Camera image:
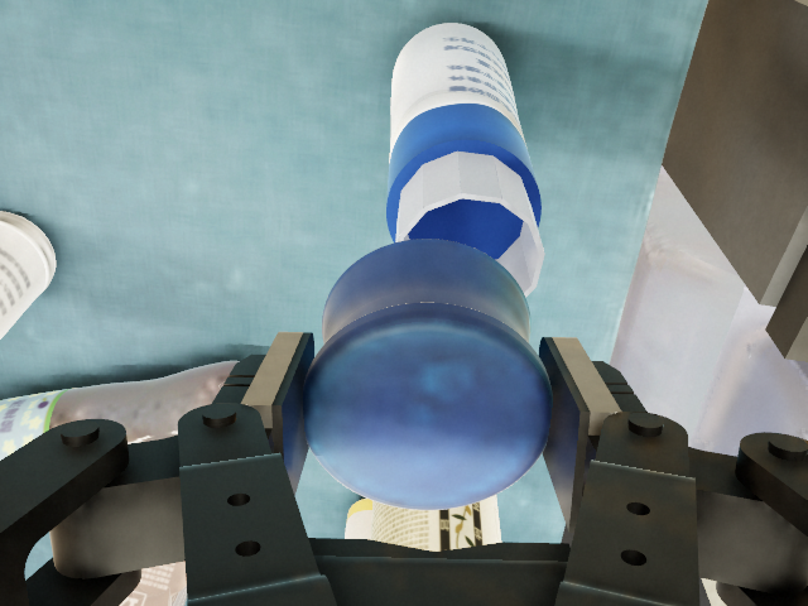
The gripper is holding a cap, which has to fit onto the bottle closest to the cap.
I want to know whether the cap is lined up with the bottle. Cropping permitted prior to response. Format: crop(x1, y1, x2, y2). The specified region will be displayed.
crop(240, 90, 660, 510)
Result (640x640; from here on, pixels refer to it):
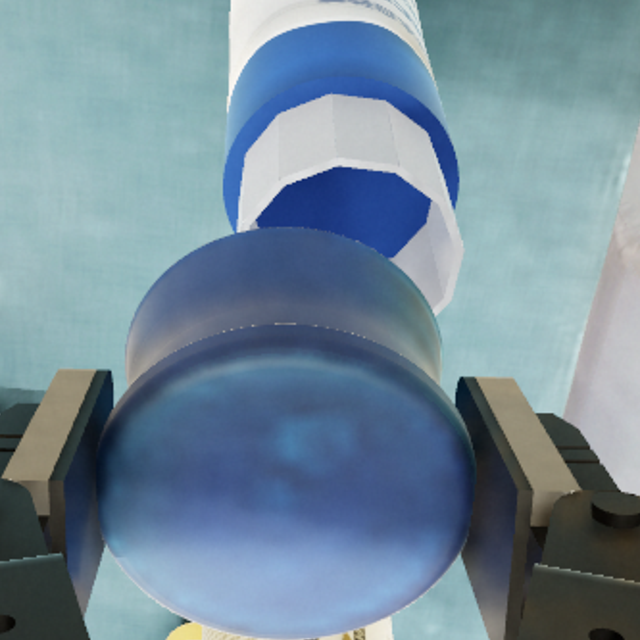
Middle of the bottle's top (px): [348, 262]
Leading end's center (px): [283, 365]
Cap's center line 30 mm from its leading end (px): [284, 500]
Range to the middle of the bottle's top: 19.9 cm
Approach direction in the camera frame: [0.02, -0.54, 0.84]
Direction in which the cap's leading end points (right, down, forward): [0.02, -0.53, 0.85]
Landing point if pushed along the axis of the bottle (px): [282, 253]
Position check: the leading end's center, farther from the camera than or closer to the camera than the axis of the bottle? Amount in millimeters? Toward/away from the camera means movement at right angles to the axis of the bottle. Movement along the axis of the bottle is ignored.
Closer, 3 mm
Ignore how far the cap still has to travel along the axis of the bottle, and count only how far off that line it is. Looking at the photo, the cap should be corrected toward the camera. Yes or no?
No
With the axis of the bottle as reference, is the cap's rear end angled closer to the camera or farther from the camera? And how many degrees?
Closer, 0.6°
